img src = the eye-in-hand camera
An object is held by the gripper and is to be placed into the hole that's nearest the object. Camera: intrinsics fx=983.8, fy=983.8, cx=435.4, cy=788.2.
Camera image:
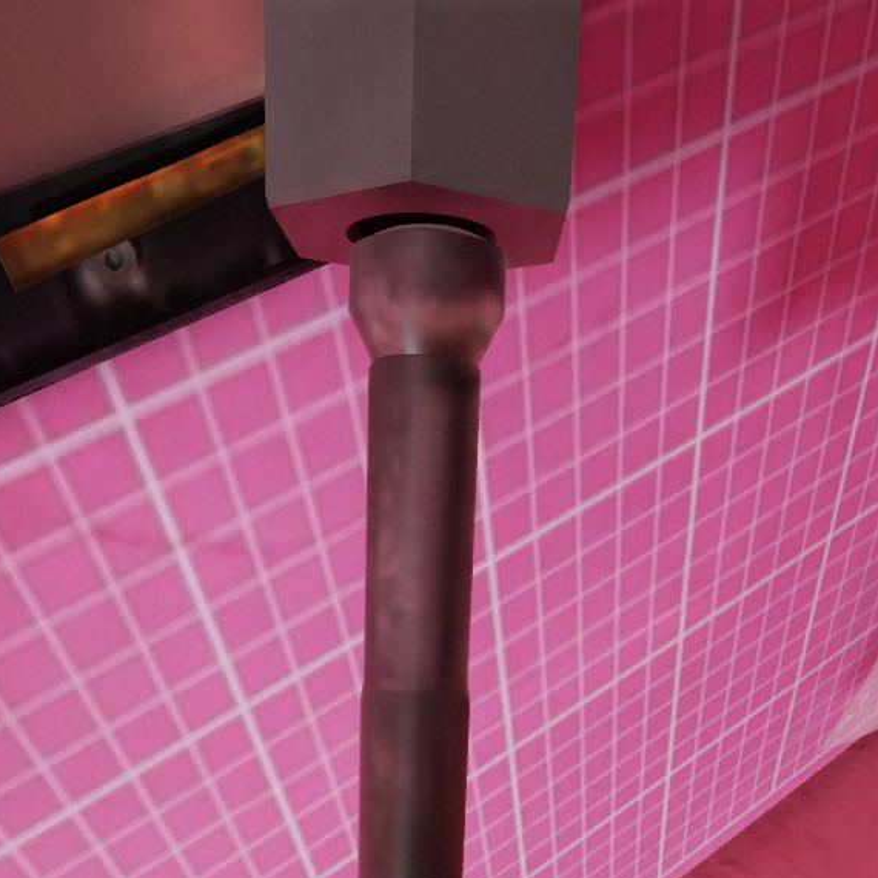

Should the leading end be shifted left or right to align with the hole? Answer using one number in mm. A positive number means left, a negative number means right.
0.4

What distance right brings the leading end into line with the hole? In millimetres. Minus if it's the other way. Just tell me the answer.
-0.4

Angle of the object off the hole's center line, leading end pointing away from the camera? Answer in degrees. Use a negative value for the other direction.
1

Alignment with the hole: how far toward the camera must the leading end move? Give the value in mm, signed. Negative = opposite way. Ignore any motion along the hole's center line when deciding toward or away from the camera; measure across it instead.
-9.2

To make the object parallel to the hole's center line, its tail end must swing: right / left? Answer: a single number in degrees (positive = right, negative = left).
0

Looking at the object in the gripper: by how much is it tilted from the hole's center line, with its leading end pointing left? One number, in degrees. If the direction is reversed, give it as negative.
0
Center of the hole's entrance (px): [421, 237]
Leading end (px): [428, 241]
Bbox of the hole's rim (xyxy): [345, 212, 497, 259]
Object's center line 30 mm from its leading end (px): [411, 839]
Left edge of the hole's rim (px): [345, 234]
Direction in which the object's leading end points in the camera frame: [0.03, -0.97, -0.23]
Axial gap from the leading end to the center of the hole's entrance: 2.7 mm
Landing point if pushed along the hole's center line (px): [430, 179]
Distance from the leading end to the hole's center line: 9.2 mm
